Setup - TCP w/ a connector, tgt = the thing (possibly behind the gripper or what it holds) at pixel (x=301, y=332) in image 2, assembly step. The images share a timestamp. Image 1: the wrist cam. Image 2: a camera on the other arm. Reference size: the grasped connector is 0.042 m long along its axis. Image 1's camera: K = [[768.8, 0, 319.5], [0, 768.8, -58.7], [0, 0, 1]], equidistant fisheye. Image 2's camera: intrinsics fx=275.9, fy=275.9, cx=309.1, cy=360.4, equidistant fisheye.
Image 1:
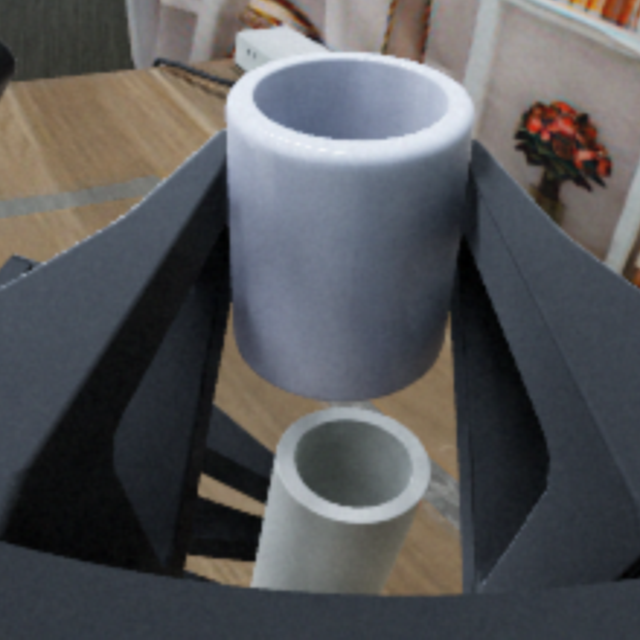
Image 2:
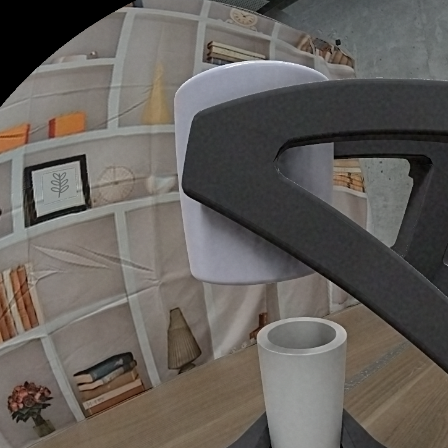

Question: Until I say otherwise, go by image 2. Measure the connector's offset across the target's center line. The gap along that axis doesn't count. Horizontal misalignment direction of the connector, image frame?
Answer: left

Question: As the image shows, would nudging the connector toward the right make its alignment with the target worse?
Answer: No

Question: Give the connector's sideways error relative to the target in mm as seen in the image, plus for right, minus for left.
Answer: -9.4 mm

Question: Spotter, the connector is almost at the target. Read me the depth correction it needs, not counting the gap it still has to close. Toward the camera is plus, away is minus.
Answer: -6.1 mm

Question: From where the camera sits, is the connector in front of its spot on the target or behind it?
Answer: in front

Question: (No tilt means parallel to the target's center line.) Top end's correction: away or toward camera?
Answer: away
